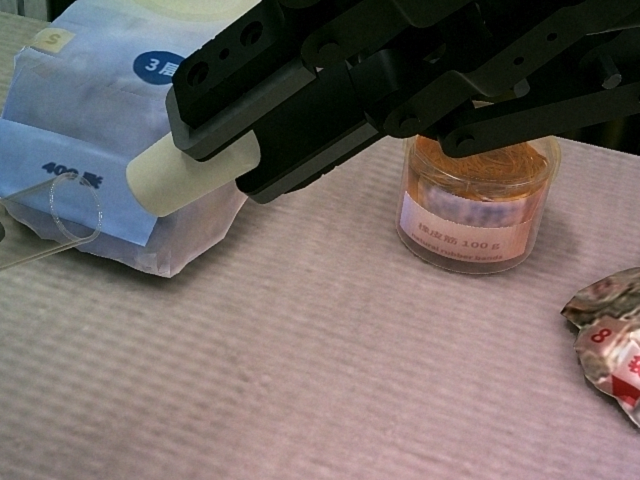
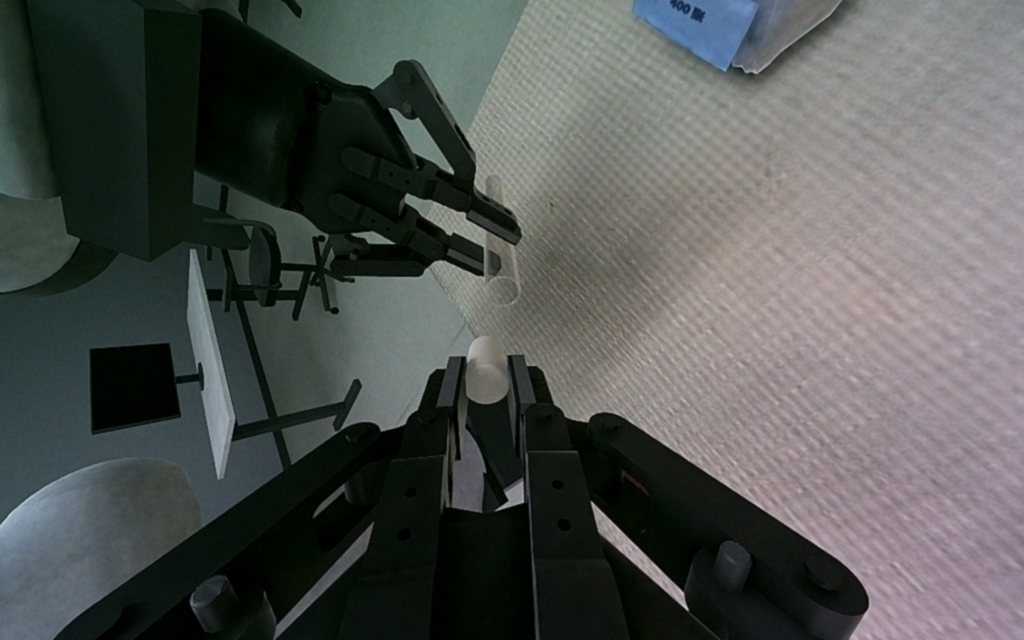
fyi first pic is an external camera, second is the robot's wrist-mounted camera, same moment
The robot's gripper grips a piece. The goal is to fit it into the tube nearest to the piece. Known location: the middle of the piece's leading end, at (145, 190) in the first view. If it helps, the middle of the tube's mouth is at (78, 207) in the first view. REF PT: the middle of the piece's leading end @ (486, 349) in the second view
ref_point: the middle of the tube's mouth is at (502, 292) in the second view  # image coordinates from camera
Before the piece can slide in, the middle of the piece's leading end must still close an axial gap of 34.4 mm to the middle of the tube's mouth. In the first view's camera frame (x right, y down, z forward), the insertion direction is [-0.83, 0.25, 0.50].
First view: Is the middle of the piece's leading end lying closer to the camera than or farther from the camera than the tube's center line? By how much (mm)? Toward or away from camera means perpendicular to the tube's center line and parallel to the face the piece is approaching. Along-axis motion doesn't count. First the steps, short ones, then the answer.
The first view: leading end at (145, 190), tube at (78, 207)
The second view: leading end at (486, 349), tube at (502, 292)
Let g be the gap along the axis, d the offset away from the first view's camera, and s the offset downward in the first view
s ≈ 2.0 mm
In the first view it looks 17.2 mm out along the axis: 0.76 g + 0.65 d = 17.2
In the second view it looks 27.1 mm out along the axis: 0.56 g - 0.47 d + 0.68 s = 27.1
Solving: g = 34.4 mm, d = -13.8 mm
=> Closer, 13.8 mm
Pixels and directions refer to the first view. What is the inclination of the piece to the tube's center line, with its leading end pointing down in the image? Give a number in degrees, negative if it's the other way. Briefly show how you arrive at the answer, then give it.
Leading end at (145, 190)
10 mm back along its center line: (175, 171)
If it were straight, that would be at (176, 179)
The difference has a component of 7.7 px up in the image
At about 4.03 px/mm, that's 7.7 / 4.03 = 1.9 mm
Its back end leans asin(1.9 / 10) = 11° that way, so its leading end points down in the image
=> +11
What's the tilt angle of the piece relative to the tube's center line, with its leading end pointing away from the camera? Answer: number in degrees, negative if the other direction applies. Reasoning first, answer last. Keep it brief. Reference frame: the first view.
If it were straight, the piece would be seen about 53° from end-on
It's seen about 62° from end-on
Its back end leans 62 - 53 = 9° farther from the camera, so its leading end points closer to the camera
=> -9
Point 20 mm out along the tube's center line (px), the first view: (132, 187)
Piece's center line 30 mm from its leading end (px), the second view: (486, 386)
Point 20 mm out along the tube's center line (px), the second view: (504, 314)
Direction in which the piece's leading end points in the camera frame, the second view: [-0.07, -0.41, 0.91]
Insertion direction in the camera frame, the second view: [-0.07, -0.62, 0.78]
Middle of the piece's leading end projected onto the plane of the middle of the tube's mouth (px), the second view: (485, 307)
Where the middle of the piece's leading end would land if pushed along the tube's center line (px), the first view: (48, 225)
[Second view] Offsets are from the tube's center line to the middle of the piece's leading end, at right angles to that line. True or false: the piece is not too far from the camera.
False
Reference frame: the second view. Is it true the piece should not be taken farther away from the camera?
Yes
